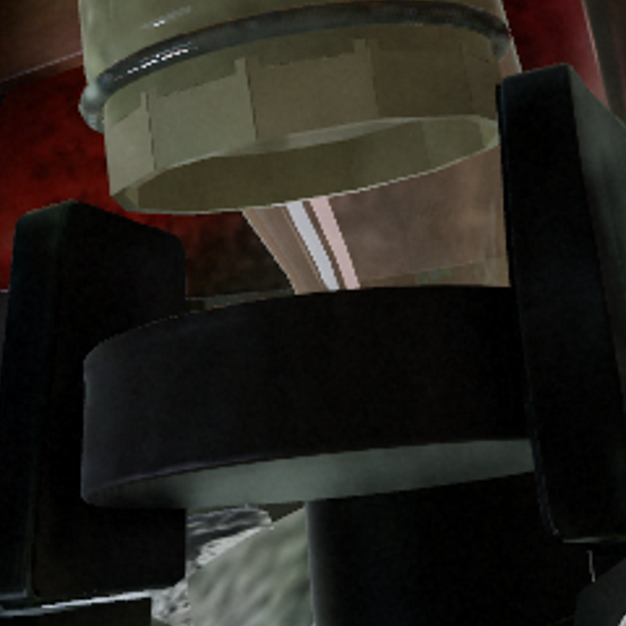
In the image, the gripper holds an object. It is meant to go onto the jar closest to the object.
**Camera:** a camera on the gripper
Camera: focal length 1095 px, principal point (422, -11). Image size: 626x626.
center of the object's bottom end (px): (345, 347)
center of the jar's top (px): (316, 170)
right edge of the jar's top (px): (509, 135)
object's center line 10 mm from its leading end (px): (352, 455)
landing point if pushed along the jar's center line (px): (315, 160)

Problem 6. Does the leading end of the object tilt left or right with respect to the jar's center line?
right

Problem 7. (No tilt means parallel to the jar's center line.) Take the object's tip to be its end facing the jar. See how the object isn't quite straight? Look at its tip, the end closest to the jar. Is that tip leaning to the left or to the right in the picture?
Right

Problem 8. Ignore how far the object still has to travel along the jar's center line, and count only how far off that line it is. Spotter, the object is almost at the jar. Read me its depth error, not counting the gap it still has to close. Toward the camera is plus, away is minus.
+6.2 mm

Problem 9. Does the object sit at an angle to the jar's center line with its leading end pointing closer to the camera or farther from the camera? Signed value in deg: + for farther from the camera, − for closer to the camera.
+9
